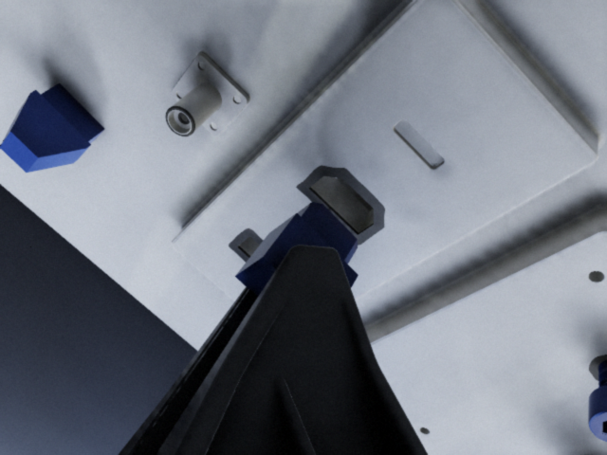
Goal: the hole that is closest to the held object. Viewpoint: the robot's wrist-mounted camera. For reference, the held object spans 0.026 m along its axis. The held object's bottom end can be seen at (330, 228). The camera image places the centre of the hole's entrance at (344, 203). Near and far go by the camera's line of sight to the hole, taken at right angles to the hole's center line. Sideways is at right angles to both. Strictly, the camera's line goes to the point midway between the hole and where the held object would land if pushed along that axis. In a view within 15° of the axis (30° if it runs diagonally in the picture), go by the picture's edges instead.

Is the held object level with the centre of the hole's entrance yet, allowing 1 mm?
no
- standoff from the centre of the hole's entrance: 10 mm
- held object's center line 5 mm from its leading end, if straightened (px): (323, 240)
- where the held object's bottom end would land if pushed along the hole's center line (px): (342, 206)
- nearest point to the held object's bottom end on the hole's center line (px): (332, 224)
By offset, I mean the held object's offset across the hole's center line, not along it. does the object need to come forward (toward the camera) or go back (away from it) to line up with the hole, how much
forward, 2 mm
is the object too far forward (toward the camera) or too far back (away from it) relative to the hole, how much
too far back, 2 mm
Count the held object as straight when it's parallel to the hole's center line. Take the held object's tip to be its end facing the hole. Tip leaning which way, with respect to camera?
Toward the camera.
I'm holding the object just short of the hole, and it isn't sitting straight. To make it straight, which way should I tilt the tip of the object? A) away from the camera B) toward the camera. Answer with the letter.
A
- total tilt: 5°
